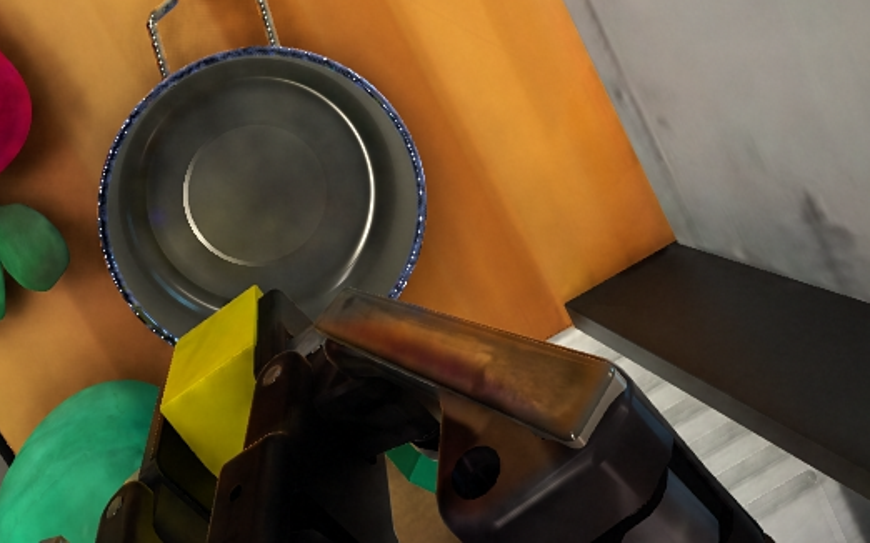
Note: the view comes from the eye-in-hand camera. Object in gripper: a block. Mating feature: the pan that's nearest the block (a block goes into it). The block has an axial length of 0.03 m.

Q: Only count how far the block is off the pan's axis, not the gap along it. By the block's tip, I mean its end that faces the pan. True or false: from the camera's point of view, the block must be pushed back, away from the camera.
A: False

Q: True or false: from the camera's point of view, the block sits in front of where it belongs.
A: False

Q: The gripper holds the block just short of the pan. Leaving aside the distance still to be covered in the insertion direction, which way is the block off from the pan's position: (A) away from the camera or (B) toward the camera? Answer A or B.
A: A

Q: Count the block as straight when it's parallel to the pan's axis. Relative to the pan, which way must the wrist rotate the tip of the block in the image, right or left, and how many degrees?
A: Left, 2 degrees

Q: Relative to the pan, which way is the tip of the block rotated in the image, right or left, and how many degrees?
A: Right, 2 degrees

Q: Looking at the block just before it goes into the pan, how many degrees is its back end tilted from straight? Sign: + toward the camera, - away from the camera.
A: -4°

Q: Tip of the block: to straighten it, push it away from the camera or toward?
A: Away

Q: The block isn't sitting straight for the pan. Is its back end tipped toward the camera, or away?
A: Away

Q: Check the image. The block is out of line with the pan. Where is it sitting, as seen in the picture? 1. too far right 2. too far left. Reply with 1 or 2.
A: 2

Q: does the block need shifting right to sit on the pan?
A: yes

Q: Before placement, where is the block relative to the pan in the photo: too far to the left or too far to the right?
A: It's too far to the left.

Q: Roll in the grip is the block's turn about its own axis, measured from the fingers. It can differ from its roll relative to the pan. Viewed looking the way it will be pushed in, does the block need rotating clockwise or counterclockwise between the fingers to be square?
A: counterclockwise

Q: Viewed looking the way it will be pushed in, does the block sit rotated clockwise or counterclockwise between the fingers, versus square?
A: clockwise
